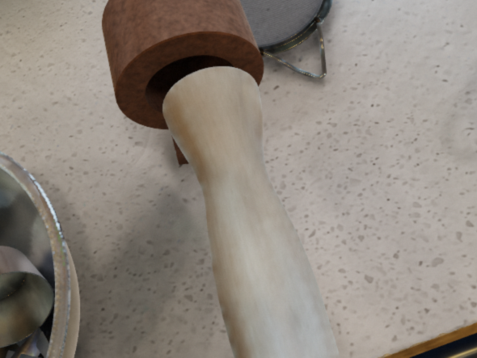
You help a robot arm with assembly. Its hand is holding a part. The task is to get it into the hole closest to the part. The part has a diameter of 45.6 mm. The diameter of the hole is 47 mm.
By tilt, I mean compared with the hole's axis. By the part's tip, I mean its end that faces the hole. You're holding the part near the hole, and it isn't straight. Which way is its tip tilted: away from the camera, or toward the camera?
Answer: away
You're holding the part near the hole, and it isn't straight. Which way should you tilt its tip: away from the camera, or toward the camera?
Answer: toward
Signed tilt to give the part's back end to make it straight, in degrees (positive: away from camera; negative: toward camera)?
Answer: +4°
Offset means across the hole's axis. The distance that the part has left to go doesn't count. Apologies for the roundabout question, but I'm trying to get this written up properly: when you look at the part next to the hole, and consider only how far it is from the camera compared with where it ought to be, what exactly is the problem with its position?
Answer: It's too close to the camera
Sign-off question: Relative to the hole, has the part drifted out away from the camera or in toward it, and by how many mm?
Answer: In toward the camera, 8.9 mm
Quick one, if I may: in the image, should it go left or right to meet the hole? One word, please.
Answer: left
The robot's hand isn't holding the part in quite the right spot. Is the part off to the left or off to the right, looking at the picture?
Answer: It's off to the right.
